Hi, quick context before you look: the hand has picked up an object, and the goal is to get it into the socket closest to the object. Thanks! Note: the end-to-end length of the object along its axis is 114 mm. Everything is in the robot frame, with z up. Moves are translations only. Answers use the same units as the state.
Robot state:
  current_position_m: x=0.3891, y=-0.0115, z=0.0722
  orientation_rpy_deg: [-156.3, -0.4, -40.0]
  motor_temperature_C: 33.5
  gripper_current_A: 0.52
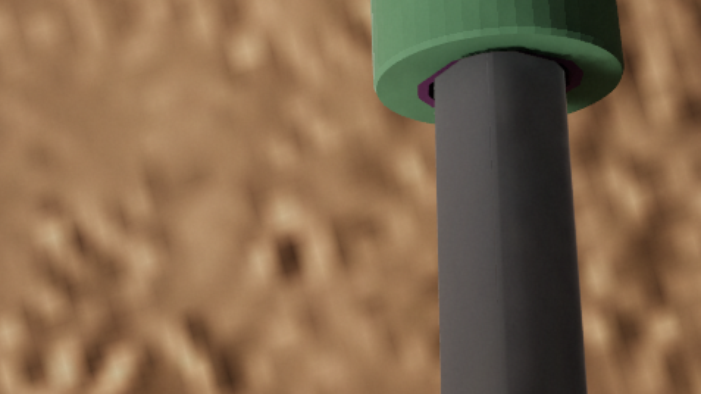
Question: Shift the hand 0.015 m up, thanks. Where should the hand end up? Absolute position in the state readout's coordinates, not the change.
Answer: x=0.3891, y=-0.0115, z=0.0872
